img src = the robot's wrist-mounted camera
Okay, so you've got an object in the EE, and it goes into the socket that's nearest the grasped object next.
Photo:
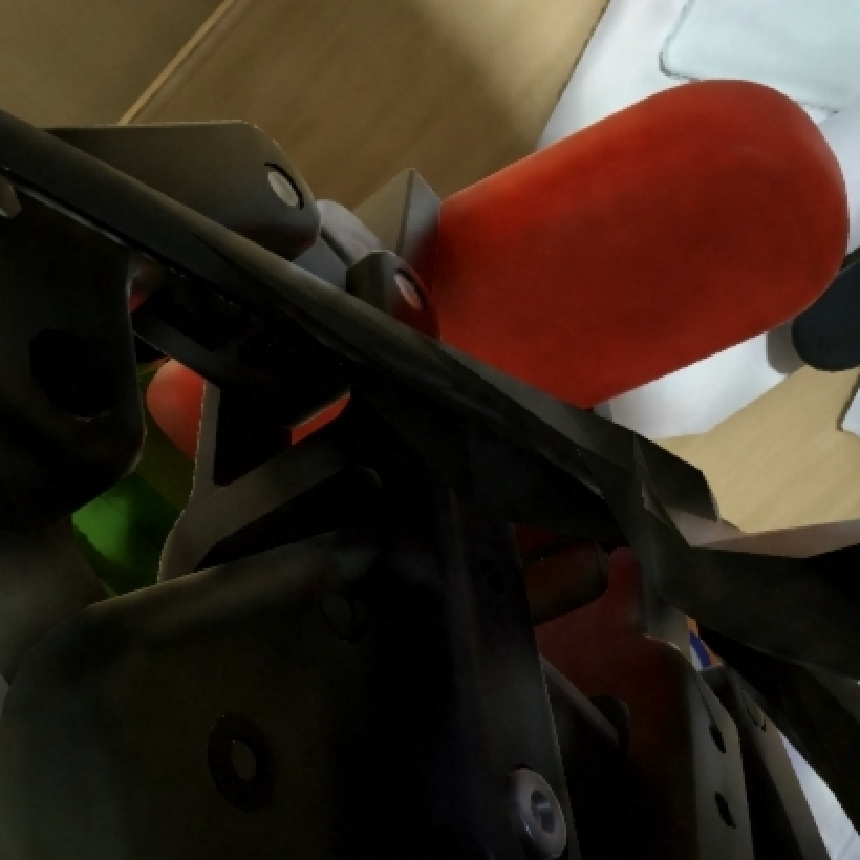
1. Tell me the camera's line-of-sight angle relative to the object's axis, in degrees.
43°
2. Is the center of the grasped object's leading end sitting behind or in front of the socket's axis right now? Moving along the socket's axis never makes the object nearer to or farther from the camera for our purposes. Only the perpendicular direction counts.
behind
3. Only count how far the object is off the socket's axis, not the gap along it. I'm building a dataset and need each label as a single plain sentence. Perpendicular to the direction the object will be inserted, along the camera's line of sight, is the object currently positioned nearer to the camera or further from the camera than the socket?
It is positioned further from the camera.
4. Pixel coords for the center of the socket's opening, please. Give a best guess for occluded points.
(154, 554)
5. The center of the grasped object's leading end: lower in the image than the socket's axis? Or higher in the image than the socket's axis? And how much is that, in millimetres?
higher, 14.2 mm
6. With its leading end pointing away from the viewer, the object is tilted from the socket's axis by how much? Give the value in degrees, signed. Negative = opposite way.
4
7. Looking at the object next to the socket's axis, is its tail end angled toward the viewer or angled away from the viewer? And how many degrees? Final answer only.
toward, 4°
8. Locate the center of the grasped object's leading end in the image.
(223, 443)
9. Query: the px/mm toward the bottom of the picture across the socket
5.4
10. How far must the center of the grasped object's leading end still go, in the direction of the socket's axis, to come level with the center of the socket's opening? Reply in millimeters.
1.6 mm
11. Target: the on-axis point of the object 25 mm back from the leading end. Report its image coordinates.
(306, 404)
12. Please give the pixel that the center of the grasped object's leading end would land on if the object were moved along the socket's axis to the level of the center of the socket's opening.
(218, 446)
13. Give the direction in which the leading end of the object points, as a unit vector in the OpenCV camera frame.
[-0.65, 0.30, 0.70]
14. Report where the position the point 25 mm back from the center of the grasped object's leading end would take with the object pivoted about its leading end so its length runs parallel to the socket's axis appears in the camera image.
(310, 401)
